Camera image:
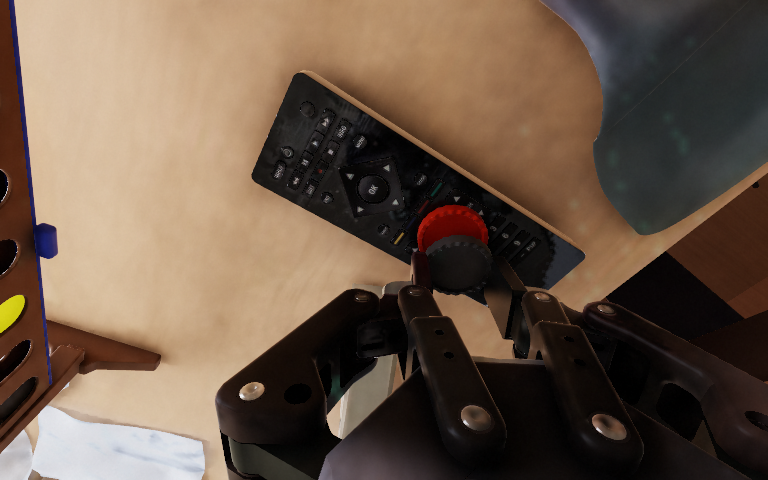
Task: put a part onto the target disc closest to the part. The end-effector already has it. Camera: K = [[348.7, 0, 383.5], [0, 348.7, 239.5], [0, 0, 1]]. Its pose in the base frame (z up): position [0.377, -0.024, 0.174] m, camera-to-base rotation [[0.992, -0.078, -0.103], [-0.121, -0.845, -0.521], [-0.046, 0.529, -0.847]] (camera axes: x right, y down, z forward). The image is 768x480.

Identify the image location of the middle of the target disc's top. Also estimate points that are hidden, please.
(452, 241)
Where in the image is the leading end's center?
(456, 261)
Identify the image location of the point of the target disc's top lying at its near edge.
(446, 211)
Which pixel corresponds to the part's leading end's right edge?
(491, 255)
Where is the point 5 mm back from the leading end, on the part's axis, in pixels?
(457, 268)
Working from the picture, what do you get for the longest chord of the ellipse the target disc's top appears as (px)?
71
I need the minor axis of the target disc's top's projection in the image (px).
58
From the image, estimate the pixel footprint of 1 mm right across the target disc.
2.2
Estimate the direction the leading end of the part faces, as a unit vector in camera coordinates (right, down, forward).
[0.05, -0.60, 0.80]
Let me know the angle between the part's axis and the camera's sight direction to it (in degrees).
41
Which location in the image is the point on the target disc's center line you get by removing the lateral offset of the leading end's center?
(453, 246)
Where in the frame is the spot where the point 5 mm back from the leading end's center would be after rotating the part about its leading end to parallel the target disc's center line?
(457, 268)
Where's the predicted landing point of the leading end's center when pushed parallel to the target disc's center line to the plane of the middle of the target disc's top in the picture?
(455, 257)
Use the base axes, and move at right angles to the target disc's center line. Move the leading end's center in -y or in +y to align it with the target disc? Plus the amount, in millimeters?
9.1 mm +y
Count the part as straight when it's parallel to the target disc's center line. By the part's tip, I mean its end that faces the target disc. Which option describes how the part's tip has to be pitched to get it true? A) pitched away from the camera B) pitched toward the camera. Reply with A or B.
A
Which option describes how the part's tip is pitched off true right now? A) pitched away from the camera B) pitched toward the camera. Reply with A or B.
B
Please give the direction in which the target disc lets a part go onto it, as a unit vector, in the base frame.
[0.00, 0.00, -1.00]
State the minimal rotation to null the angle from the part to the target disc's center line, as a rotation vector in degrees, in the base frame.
[-5, 1, 0]
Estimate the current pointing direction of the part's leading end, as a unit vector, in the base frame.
[0.02, 0.08, -1.00]
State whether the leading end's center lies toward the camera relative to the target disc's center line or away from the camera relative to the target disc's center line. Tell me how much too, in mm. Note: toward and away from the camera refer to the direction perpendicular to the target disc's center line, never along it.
9.2 mm away
